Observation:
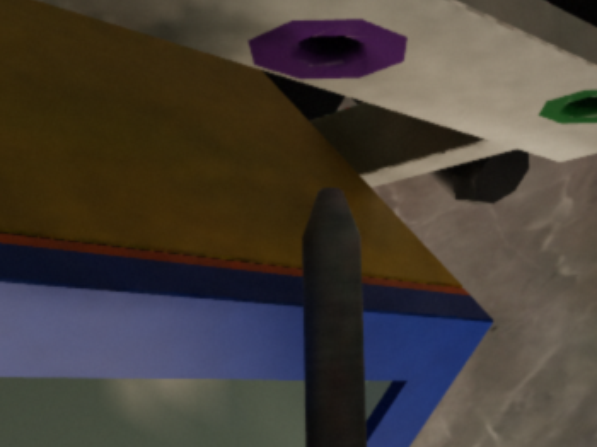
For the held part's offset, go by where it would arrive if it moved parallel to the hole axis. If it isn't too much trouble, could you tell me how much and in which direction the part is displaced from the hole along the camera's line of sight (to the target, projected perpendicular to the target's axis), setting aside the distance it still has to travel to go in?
1.8 mm toward the camera
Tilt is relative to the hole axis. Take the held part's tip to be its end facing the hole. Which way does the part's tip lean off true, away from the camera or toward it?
Toward
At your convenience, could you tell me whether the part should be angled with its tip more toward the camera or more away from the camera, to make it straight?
Away
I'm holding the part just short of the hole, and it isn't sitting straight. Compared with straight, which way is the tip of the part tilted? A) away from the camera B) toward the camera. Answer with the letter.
B
